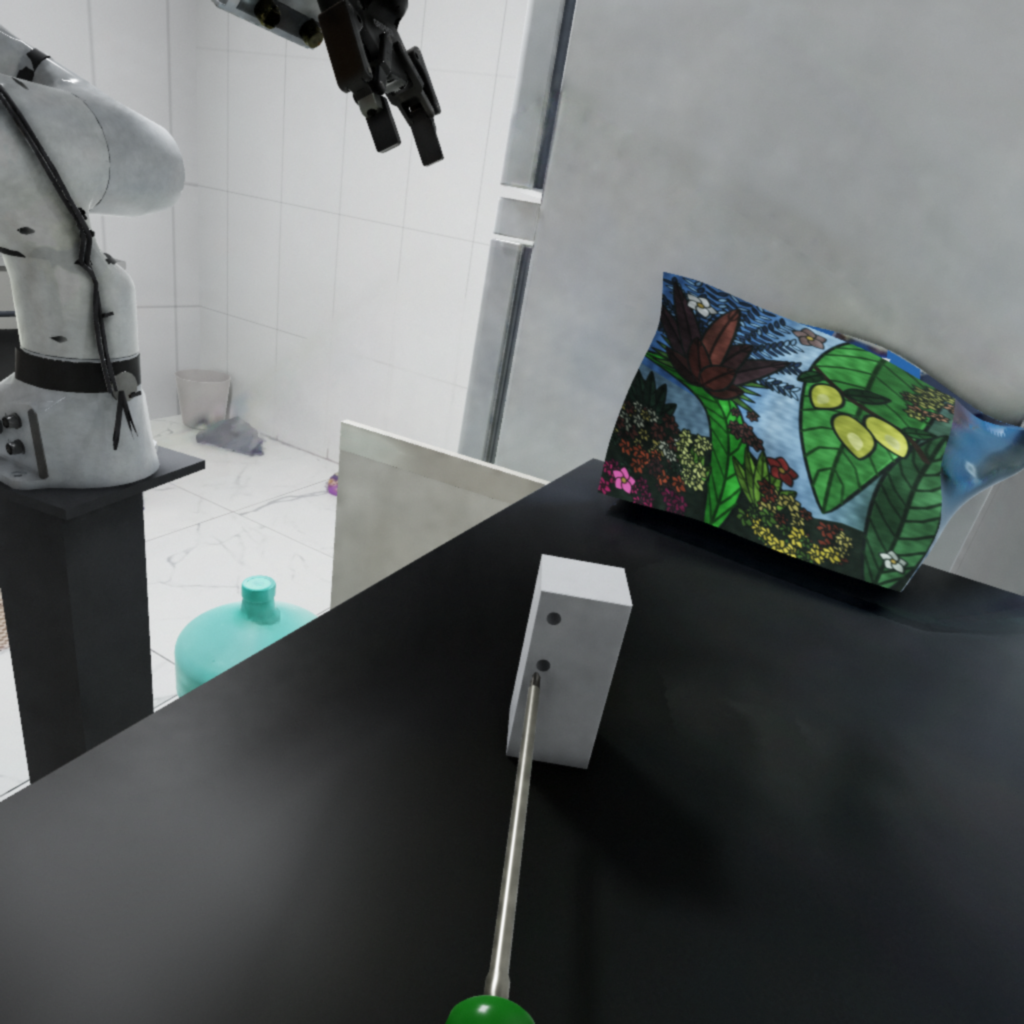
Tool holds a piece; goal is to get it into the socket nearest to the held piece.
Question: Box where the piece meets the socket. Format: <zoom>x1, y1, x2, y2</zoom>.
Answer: <zoom>490, 620, 590, 720</zoom>
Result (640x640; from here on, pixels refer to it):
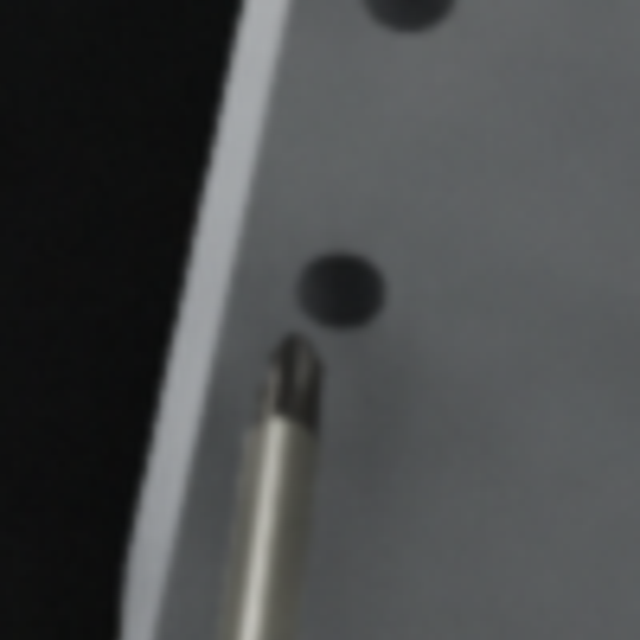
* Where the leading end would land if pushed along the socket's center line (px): (297, 270)
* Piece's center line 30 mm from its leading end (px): (261, 609)
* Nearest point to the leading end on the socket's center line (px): (340, 359)

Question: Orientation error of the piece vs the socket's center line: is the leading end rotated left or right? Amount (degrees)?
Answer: Right, 4°

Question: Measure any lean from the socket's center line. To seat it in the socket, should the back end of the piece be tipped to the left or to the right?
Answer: right
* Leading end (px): (296, 338)
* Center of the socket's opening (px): (340, 291)

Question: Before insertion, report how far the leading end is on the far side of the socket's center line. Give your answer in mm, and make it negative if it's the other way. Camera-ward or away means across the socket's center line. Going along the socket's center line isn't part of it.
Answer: -2
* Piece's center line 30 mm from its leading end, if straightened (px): (288, 613)
